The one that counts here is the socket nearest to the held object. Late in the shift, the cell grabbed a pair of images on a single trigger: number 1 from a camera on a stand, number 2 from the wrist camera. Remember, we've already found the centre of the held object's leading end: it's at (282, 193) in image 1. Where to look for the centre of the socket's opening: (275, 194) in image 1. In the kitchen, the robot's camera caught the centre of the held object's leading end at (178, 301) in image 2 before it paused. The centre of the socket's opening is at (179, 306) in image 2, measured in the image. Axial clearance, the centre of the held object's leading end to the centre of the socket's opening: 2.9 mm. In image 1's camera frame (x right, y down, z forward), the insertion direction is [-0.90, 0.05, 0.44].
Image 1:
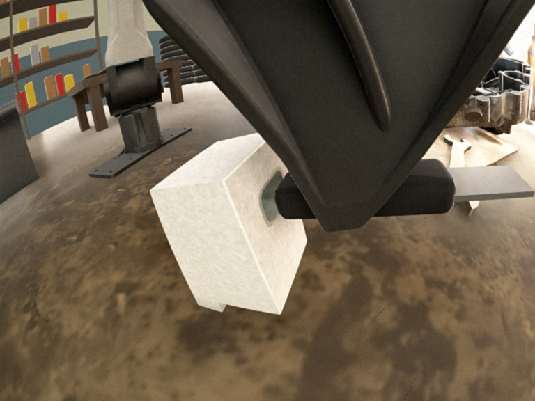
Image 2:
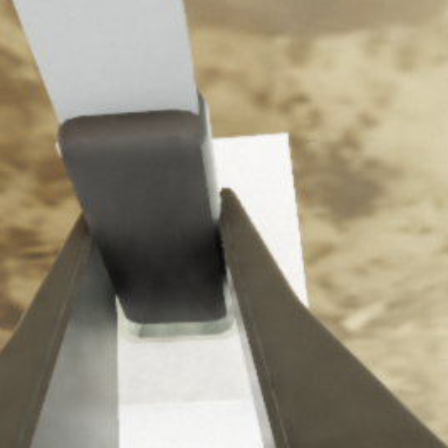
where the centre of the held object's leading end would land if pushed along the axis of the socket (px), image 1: (274, 193)

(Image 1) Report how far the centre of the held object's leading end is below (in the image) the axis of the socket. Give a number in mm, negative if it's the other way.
-0.3
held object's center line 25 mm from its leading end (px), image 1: (355, 188)

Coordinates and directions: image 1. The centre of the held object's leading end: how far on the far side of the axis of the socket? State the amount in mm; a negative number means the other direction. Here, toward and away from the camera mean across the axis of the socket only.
-0.5
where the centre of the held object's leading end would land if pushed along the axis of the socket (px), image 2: (180, 308)
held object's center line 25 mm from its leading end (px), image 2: (160, 232)
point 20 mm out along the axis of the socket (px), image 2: (164, 253)
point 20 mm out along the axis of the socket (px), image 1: (331, 191)

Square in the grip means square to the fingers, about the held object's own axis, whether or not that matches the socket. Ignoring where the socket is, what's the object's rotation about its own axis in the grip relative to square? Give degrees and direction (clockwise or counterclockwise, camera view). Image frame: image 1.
6° clockwise

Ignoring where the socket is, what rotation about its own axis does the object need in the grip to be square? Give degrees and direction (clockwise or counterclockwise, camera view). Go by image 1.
6° counterclockwise

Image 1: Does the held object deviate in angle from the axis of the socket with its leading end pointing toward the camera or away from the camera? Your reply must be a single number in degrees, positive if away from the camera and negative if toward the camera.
0

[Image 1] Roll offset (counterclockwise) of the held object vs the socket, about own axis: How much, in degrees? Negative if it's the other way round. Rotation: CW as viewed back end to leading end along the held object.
-1

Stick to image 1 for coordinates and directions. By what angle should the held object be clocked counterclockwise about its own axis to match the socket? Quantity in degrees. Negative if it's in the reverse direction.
1
